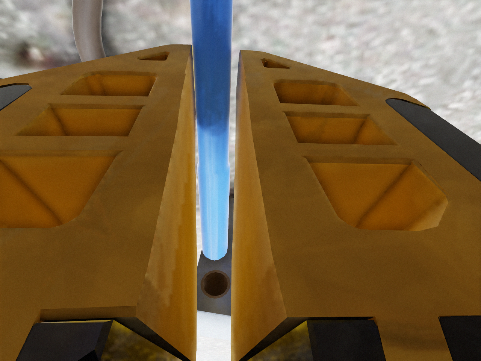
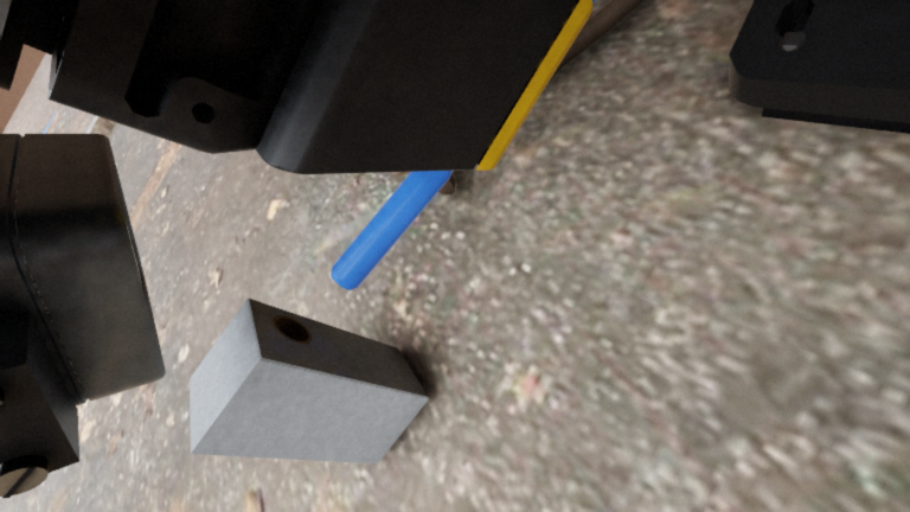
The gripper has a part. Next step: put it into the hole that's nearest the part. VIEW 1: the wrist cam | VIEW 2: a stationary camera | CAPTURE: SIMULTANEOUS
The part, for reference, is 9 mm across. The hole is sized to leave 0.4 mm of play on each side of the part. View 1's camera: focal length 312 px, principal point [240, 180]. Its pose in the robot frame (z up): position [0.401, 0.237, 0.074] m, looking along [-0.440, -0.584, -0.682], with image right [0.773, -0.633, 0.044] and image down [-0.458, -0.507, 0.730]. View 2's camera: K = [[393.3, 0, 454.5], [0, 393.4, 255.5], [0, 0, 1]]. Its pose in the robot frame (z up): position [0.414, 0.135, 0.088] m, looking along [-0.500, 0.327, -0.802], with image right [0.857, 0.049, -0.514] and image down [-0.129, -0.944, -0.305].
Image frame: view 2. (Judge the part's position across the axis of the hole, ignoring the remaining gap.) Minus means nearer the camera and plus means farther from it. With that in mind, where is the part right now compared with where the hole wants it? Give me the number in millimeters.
+2.7 mm
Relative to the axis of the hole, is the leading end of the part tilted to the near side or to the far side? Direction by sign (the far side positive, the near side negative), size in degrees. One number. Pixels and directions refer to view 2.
-2
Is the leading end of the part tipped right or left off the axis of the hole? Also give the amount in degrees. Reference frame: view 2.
3° left
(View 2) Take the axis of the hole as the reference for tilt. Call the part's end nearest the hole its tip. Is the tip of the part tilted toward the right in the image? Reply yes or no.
no
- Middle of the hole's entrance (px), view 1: [215, 283]
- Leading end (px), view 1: [214, 252]
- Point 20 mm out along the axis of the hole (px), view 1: [214, 258]
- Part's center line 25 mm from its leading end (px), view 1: [214, 206]
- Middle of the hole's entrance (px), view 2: [292, 329]
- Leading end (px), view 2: [341, 282]
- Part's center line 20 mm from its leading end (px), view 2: [386, 227]
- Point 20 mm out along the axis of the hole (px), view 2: [334, 272]
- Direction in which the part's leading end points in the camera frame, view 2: [-0.64, 0.76, 0.04]
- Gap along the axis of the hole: 17.9 mm
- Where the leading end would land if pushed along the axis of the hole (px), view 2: [304, 331]
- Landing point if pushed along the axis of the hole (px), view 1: [215, 274]
